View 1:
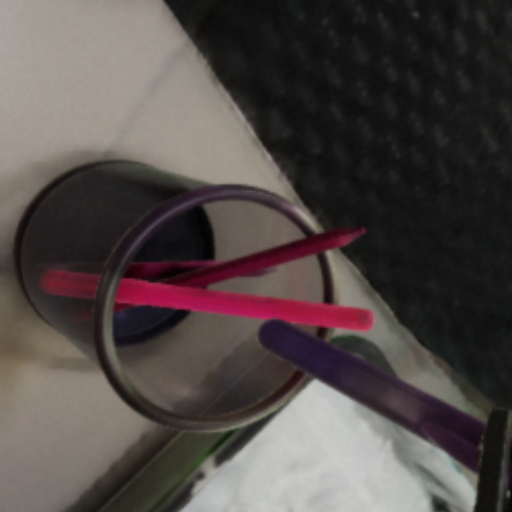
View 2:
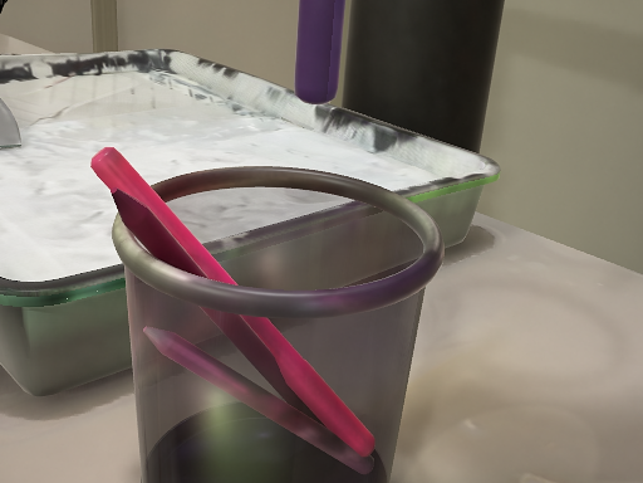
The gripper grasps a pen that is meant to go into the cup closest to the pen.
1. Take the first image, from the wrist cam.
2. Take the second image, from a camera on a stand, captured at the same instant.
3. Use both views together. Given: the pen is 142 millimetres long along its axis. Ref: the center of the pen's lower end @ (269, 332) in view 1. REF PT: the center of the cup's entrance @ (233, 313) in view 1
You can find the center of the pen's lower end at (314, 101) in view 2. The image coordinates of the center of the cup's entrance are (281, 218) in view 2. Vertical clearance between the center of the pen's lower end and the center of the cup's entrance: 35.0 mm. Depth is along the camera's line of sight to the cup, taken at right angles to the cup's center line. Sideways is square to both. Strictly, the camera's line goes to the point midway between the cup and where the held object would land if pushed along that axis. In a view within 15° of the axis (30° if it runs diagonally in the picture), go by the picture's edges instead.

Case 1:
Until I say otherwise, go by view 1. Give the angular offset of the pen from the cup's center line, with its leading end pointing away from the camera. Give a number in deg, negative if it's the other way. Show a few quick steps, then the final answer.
Leading end at (269, 332)
50 mm back along its center line: (360, 382)
If it were straight, that would be at (362, 382)
The difference has a component of 1.4 px nearer to the camera
At about 2.6 px/mm, that's 1.4 / 2.6 = 0.5 mm
Its rear end leans asin(0.5 / 50) = 1° that way, so its leading end points further from the camera
Answer: 1

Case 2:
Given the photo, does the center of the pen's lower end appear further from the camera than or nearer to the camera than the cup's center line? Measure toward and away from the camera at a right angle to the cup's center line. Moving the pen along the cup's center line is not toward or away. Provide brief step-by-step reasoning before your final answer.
View 1: leading end at (269, 332), cup at (233, 313)
View 2: leading end at (314, 101), cup at (281, 218)
Let g be the gap along the axis, d the offset away from view 1's camera, and s the offset downward in view 1
s ≈ -0.2 mm
In view 1 it looks 12.5 mm out along the axis: 0.55 g + 0.84 d = 12.5
In view 2 it looks 30.7 mm out along the axis: 0.92 g + 0.19 d + 0.34 s = 30.7
Solving: g = 35.1 mm, d = -8.1 mm
Answer: Nearer
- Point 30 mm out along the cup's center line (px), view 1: (278, 338)
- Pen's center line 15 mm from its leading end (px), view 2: (319, 42)
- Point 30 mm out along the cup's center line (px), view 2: (287, 114)
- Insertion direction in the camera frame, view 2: [-0.07, 0.91, 0.41]
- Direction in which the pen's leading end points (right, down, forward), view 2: [-0.08, 0.91, 0.41]
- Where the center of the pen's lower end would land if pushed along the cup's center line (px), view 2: (305, 225)
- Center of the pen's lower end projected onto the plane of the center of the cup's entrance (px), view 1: (216, 303)

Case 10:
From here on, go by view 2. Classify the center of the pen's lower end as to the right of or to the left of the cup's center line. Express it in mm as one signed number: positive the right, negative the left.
6.8

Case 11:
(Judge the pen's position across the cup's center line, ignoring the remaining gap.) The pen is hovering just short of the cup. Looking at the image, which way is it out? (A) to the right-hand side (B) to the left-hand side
A
